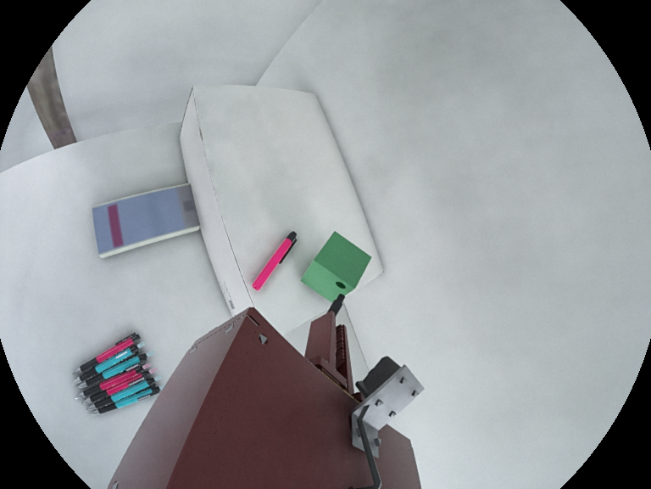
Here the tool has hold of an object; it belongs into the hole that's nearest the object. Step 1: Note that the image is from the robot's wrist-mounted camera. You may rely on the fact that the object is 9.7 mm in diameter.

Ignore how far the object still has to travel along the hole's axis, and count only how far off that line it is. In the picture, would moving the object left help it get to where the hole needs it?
Yes

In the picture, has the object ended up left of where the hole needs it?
No

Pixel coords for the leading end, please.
[342, 296]

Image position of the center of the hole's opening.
[340, 285]

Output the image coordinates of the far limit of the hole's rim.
[339, 287]

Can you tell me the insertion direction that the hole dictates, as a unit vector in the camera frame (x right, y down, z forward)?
[0.48, -0.68, 0.56]

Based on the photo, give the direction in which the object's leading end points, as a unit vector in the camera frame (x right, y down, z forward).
[0.46, -0.60, 0.66]

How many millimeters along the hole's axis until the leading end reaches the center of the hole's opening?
9.2 mm

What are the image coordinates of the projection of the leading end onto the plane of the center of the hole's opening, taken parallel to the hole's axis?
[346, 288]

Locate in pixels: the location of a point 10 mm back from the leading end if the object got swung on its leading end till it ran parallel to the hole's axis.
[337, 304]
